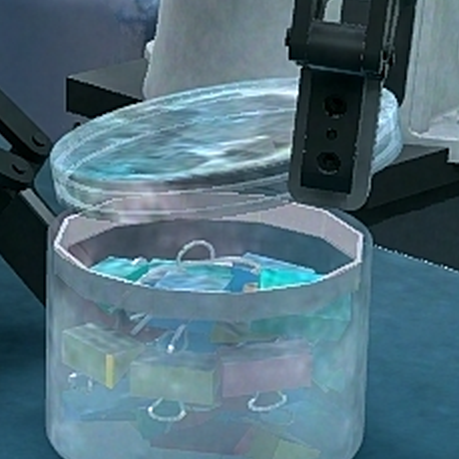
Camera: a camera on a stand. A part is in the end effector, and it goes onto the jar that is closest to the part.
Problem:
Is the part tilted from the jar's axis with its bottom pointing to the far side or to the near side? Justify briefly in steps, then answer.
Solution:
If it were straight, the part would be seen about 72° from end-on
It's seen about 75° from end-on
Its top leans 75 - 72 = 3° to the far side, so its bottom points to the near side
Answer: near side
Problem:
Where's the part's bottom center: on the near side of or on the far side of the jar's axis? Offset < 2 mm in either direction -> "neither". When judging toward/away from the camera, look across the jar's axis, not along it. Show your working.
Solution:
Bottom at (229, 166), jar at (210, 239)
Gap along the axis ≈ 28.9 mm
Pushed straight on, it lands at (226, 260)
Its miss has a component of 20.6 px to the near side
Scale that way ≈ 1.12 px/mm
Offset = 20.6 / 1.12 = 18.4 mm
Answer: near side
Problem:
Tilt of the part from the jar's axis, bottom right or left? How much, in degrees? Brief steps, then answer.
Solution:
Bottom at (229, 166)
10 mm back along its center line: (224, 133)
If it were straight, that would be at (230, 133)
The difference has a component of 6.4 px left
At about 3.47 px/mm, that's 6.4 / 3.47 = 1.8 mm
Its top leans asin(1.8 / 10) = 10° that way, so its bottom points right
Answer: right, 10°
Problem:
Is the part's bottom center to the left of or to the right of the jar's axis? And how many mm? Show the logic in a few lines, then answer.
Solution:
Bottom at (229, 166), jar at (210, 239)
Gap along the axis ≈ 28.9 mm
Pushed straight on, it lands at (226, 260)
Its miss has a component of 17.2 px right
Scale that way ≈ 3.38 px/mm
Offset = 17.2 / 3.38 = 5.1 mm
Answer: right, 5.1 mm
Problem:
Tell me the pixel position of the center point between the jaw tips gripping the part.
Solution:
(345, 169)
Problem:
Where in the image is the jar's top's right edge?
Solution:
(365, 244)
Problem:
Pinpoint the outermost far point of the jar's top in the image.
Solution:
(212, 191)
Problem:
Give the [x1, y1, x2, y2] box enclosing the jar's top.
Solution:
[56, 191, 363, 292]
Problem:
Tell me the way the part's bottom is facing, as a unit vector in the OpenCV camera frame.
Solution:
[0.15, 0.95, 0.28]
